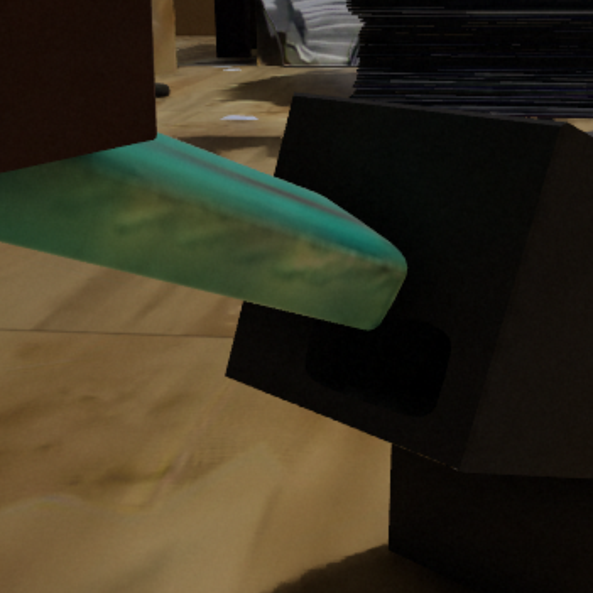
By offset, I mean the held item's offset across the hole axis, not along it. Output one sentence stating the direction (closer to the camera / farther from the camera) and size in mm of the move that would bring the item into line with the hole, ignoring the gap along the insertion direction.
Move it 5.6 mm closer to the camera.

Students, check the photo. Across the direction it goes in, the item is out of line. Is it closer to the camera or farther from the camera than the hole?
Farther

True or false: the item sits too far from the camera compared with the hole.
True

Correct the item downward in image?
Yes

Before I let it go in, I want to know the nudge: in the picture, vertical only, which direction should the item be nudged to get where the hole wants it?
Down

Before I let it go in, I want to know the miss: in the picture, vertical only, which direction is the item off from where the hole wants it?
Up

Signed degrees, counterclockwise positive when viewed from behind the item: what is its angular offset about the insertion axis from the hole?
-17

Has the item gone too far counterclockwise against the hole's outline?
No

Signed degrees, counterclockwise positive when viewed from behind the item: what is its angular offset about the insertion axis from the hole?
-17
